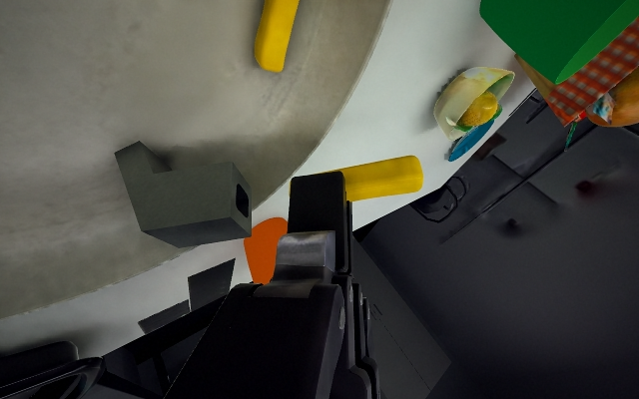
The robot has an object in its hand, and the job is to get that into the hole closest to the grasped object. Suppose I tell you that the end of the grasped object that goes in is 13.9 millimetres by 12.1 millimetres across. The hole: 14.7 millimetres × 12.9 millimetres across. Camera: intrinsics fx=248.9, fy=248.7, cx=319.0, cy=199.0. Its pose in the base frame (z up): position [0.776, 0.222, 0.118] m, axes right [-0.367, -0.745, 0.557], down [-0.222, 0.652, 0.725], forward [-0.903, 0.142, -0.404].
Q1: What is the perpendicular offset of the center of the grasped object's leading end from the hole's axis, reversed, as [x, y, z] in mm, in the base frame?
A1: [0.3, -0.3, -0.4]
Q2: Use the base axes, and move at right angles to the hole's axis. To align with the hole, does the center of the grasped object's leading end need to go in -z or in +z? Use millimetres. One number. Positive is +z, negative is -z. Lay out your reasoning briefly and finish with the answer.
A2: Move down in the image ≈ -0.6 mm, along [-0.31, 0.53, 0.79]
Move away from the camera ≈ -0.1 mm, along [-0.90, 0.09, -0.42]
z: -0.6 × 0.79 + -0.1 × -0.42 = -0.4 mm
Answer: -0.4
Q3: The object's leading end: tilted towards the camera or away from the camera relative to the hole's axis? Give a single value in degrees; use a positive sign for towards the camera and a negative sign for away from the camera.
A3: -12
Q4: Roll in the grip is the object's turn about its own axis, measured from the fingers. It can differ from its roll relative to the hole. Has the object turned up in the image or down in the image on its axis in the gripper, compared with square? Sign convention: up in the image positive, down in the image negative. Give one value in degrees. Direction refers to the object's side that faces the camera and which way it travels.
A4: 1
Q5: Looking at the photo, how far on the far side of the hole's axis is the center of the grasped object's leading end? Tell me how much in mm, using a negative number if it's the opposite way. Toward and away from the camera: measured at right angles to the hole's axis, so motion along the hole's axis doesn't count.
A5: 0.1
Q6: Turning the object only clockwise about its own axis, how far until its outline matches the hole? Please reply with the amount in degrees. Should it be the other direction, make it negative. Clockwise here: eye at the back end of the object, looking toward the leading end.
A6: 0
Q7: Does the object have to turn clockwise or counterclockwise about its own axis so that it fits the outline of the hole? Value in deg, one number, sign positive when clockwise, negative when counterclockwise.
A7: 0
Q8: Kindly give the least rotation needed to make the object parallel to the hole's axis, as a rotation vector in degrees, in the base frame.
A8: [3, -6, -9]
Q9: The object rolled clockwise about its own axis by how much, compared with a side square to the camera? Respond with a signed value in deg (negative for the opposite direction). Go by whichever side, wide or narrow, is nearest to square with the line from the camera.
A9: 30
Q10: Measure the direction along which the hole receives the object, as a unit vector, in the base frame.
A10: [0.30, 0.84, -0.45]
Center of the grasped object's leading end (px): (291, 194)
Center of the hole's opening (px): (242, 201)
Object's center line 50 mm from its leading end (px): (410, 174)
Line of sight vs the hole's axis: 71°
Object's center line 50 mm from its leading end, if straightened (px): (405, 176)
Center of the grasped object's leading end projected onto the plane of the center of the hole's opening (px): (242, 202)
